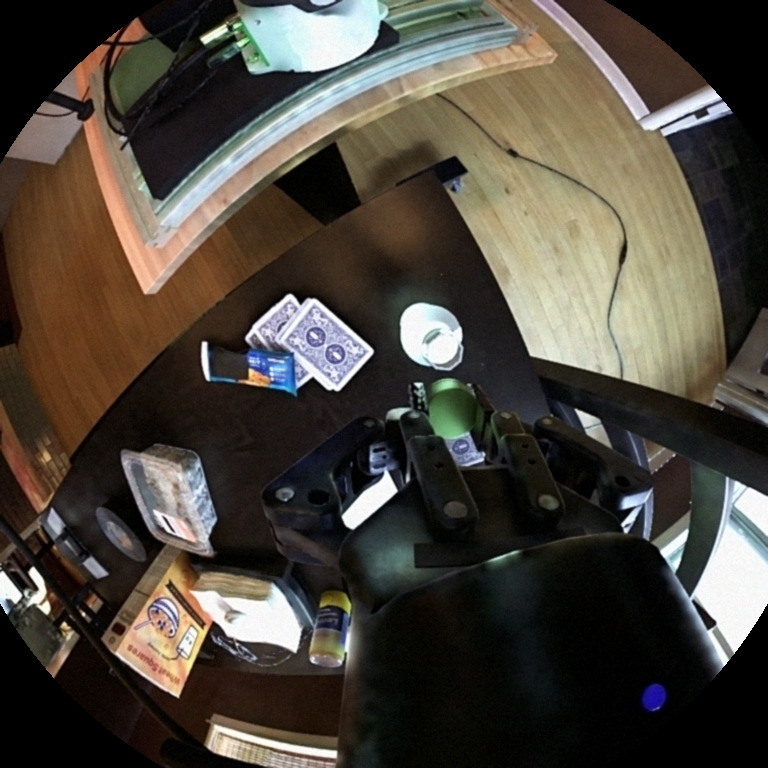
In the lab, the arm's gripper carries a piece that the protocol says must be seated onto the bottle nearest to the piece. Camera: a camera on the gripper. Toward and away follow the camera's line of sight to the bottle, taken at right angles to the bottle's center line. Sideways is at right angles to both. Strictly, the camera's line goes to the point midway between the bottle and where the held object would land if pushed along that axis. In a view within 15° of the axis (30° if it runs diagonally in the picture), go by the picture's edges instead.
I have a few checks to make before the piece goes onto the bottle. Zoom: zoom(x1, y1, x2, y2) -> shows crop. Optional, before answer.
zoom(360, 290, 540, 470)
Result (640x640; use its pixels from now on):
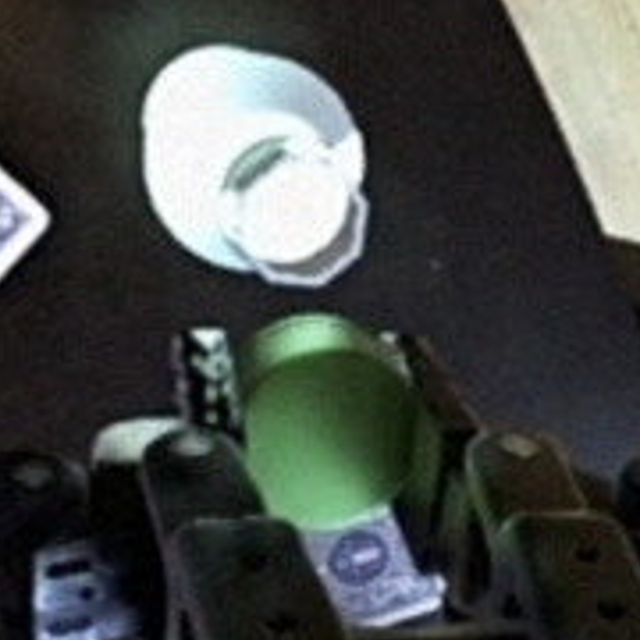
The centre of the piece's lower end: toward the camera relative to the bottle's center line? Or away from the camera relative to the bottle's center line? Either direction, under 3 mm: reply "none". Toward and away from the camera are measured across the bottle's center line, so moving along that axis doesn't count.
away
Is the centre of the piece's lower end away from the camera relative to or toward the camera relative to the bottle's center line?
away
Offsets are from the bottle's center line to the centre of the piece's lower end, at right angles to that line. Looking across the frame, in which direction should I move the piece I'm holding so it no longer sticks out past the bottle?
To the right.
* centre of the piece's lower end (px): (308, 403)
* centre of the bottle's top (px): (302, 222)
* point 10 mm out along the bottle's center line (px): (312, 235)
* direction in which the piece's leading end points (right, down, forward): [0.03, -0.29, 0.96]
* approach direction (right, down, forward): [0.03, -0.30, 0.95]
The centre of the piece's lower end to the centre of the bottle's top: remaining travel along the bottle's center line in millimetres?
Hard to tell when looking along the axis: probably 12 to 31 mm. A look from the side would settle it.
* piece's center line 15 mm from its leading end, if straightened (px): (325, 443)
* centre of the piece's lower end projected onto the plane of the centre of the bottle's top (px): (286, 353)
